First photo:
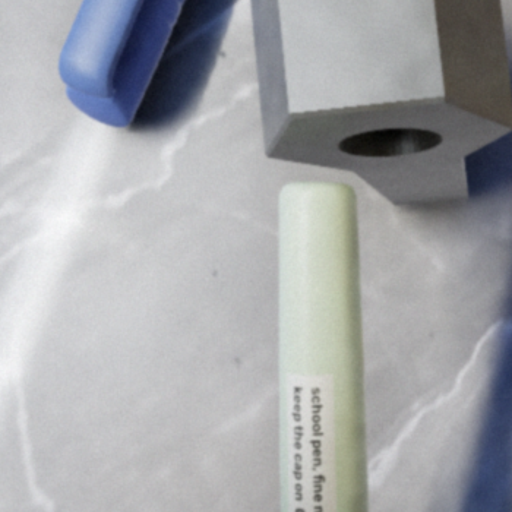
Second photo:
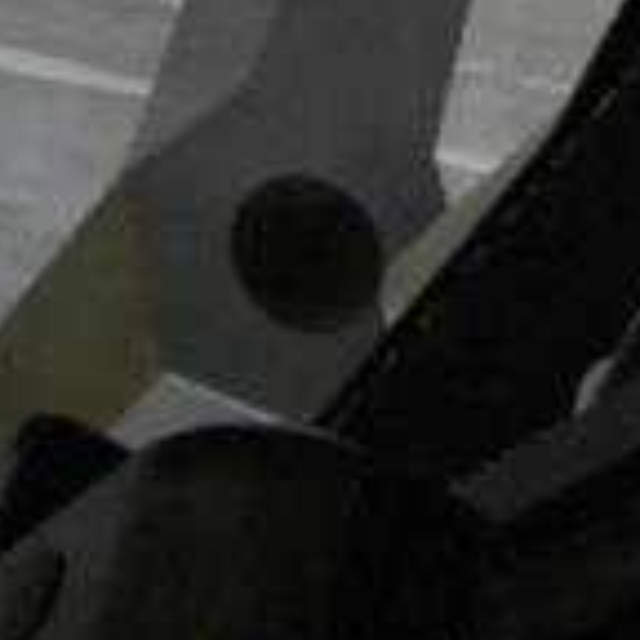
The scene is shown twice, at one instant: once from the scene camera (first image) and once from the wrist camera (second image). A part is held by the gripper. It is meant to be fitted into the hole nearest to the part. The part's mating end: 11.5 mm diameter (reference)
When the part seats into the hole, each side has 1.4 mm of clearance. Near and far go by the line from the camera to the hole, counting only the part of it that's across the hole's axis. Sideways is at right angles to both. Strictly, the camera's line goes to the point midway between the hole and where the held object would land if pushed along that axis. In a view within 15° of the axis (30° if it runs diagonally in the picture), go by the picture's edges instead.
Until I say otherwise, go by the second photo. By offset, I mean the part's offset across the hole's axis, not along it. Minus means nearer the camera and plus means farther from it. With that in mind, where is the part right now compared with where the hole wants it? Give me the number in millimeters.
+1 mm
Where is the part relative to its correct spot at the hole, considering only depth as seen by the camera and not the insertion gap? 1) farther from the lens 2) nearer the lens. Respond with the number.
1
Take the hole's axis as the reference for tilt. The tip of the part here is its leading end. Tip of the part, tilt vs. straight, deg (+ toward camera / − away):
11.4°
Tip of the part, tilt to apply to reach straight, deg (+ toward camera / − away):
-11.4°
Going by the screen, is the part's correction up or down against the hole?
The correction is up on the screen.
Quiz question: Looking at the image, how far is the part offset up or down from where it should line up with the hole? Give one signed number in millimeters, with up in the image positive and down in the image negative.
-10 mm
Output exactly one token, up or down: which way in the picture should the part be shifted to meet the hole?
up
